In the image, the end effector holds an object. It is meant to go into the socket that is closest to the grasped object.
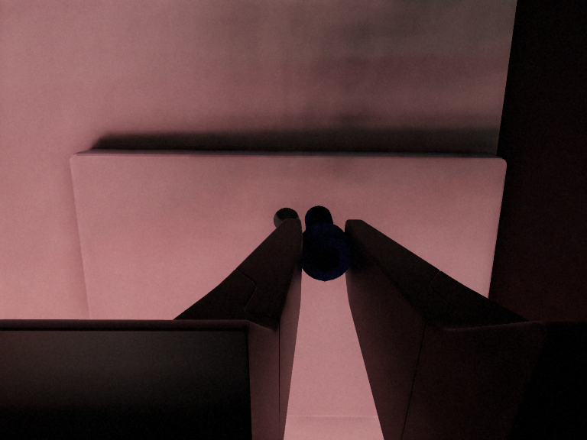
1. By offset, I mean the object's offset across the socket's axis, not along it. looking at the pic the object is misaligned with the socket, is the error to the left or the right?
to the right
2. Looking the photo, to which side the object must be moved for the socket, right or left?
Left
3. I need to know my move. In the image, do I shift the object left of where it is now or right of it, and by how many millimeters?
Left of it, 10 mm
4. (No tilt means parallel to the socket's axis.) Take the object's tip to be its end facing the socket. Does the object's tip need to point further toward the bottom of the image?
Yes
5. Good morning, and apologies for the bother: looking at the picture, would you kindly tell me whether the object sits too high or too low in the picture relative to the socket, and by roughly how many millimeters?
Too high, by 6 mm
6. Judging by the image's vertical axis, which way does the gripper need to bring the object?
Down
